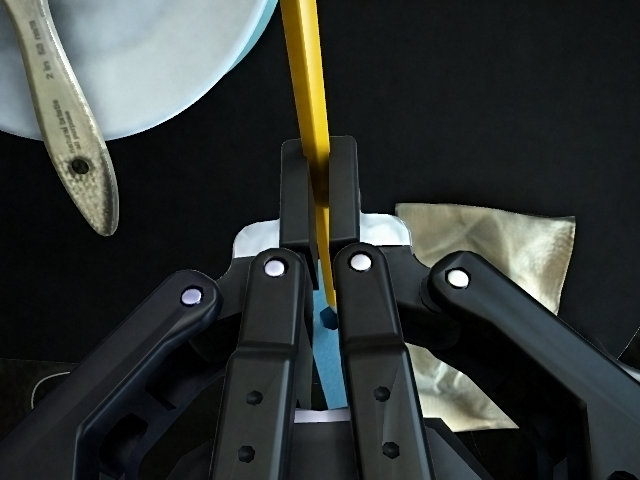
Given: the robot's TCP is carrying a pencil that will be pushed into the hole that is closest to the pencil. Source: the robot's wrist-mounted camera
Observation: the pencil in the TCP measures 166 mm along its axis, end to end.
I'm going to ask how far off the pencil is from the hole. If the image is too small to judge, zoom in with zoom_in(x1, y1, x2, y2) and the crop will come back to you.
zoom_in(300, 250, 400, 350)
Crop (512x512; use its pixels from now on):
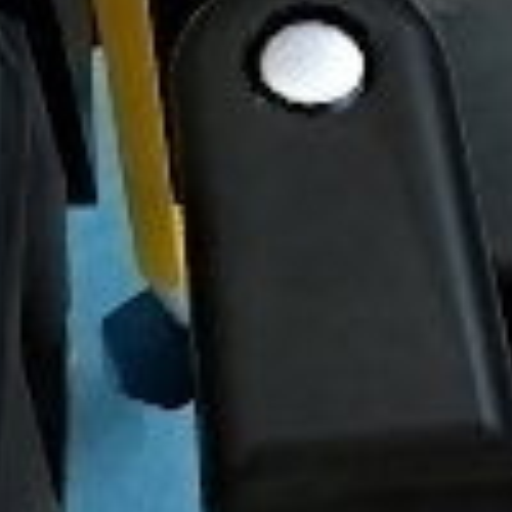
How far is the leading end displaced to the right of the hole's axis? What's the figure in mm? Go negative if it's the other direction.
2.1
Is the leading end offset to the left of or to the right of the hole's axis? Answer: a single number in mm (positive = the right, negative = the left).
2.1
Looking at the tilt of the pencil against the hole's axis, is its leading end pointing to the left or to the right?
left
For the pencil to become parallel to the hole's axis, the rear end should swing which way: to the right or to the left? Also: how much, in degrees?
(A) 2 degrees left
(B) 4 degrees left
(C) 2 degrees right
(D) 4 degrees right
B
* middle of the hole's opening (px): [167, 344]
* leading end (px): [189, 328]
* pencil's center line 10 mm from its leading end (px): [182, 271]
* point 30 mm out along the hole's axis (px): [116, 161]
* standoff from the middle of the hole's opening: 2.8 mm
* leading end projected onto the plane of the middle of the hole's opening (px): [193, 344]
